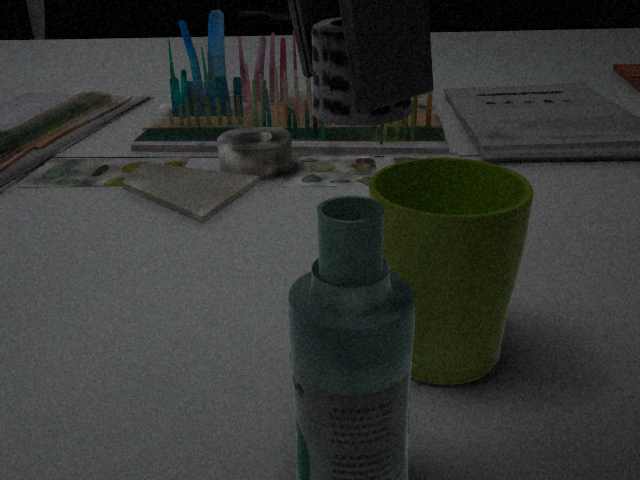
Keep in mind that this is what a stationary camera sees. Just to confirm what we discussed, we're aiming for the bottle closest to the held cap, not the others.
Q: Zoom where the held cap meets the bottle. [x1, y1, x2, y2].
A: [260, 60, 460, 260]
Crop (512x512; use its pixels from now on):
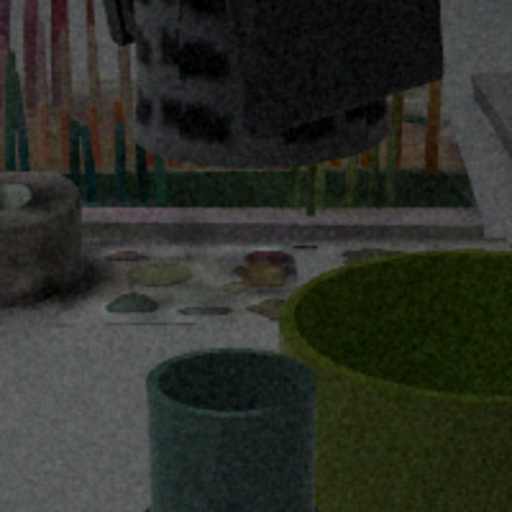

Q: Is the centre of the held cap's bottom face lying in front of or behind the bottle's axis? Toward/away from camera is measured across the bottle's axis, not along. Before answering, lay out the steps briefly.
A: Lower end at (261, 130), bottle at (230, 380)
Gap along the axis ≈ 30.4 mm
Pushed straight on, it lands at (260, 389)
Its miss has a component of 9.5 px toward the viewer
Scale that way ≈ 3.51 px/mm
Offset = 9.5 / 3.51 = 2.7 mm
So: in front

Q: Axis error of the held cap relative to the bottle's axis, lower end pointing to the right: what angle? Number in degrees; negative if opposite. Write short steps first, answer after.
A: Lower end at (261, 130)
10 mm back along its center line: (259, 36)
If it were straight, that would be at (261, 35)
The difference has a component of 1.5 px to the left
At about 9.63 px/mm, that's 1.5 / 9.63 = 0.2 mm
Its back end leans asin(0.2 / 10) = 1° that way, so its lower end points to the right
So: 1

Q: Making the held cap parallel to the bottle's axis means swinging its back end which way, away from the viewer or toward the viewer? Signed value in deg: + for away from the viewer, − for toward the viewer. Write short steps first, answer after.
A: If it were straight, the held cap would be seen about 75° from end-on
It's seen about 74° from end-on
Its back end leans 75 - 74 = 1° toward the viewer, so its lower end points away from the viewer
So: 1

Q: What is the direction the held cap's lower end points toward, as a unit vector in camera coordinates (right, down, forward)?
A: [0.04, 0.89, 0.46]

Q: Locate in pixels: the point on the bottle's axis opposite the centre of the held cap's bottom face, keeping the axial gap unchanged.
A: (229, 124)

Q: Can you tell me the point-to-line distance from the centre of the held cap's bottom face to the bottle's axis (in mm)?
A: 4.4 mm
